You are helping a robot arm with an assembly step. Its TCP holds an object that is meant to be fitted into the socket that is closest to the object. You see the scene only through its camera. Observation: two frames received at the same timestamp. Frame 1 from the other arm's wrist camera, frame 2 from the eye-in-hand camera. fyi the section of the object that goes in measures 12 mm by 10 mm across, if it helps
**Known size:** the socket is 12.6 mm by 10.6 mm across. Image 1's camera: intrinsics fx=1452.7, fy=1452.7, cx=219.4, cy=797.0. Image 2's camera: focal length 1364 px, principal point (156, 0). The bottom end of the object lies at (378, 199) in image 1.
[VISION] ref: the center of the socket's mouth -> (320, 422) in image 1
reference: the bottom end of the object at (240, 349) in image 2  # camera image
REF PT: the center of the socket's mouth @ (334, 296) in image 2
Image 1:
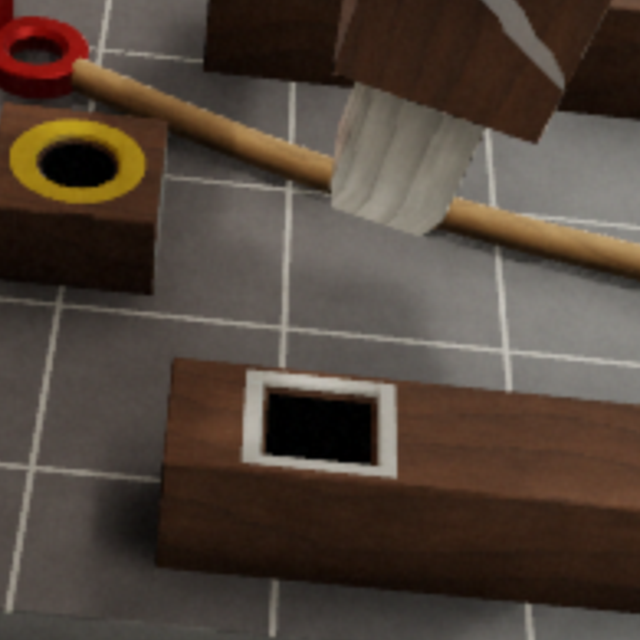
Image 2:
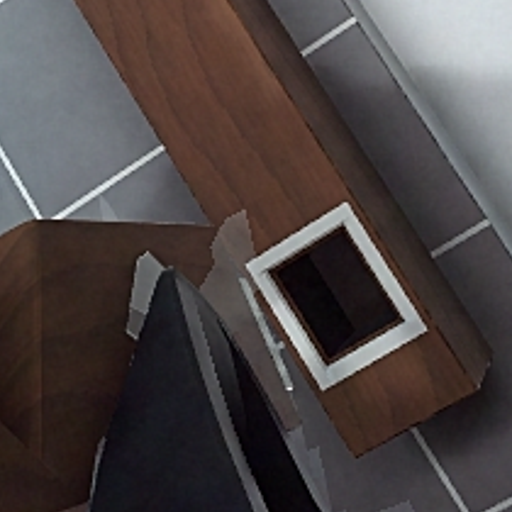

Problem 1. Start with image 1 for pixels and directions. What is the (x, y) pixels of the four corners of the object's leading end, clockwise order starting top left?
(333, 158), (428, 191), (424, 241), (326, 208)
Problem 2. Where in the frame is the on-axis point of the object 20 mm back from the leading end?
(456, 16)
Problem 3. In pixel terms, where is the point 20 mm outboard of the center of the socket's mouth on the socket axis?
(347, 280)
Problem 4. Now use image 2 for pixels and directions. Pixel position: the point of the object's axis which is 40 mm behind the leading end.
(55, 383)
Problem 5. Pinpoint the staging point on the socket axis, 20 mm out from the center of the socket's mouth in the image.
(294, 333)
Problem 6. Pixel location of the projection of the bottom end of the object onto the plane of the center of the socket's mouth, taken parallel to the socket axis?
(304, 295)
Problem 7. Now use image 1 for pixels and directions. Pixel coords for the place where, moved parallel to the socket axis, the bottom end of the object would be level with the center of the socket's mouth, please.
(336, 405)
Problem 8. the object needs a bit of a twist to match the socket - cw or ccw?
ccw
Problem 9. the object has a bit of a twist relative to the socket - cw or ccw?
cw
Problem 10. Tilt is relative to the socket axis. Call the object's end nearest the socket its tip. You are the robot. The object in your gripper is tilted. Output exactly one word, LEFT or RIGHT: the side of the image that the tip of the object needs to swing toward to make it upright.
RIGHT
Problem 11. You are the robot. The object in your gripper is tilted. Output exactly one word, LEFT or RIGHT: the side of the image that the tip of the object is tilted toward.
LEFT
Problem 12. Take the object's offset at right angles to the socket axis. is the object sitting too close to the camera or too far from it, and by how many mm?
too far from the camera, 3 mm
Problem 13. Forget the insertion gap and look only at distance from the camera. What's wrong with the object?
Too far from the camera.
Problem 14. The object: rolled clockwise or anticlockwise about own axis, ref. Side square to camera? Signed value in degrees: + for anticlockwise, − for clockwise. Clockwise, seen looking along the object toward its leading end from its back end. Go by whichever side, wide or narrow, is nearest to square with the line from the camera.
10.1
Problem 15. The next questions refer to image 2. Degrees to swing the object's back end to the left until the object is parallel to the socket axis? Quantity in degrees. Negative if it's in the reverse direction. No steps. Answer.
-5.2
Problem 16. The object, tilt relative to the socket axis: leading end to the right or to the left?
Right
